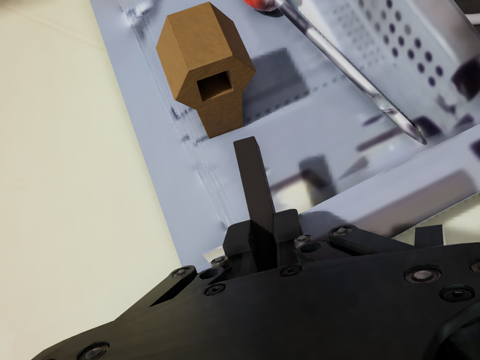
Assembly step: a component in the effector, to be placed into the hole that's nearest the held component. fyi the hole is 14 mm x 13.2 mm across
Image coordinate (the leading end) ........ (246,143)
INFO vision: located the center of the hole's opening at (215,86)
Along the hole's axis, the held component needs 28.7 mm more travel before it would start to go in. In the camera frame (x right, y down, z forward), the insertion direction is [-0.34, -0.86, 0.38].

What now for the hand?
Swing the component's rear end 9 deg to the right, pivoting on its leading end. Twist it 10 deg clockwise, as seen from its rear end. Shift the component 2 mm to the left and 2 mm away from the viewer. Then guide it straight in.

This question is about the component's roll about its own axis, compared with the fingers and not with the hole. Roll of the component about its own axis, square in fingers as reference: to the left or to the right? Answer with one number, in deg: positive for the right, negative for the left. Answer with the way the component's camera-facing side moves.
-1

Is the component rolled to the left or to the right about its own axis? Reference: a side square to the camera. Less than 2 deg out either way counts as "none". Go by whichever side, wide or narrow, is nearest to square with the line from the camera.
Left
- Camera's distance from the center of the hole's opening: 17.3 cm
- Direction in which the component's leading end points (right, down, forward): [-0.19, -0.90, 0.39]
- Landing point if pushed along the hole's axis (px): (220,80)
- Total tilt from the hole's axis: 9 deg
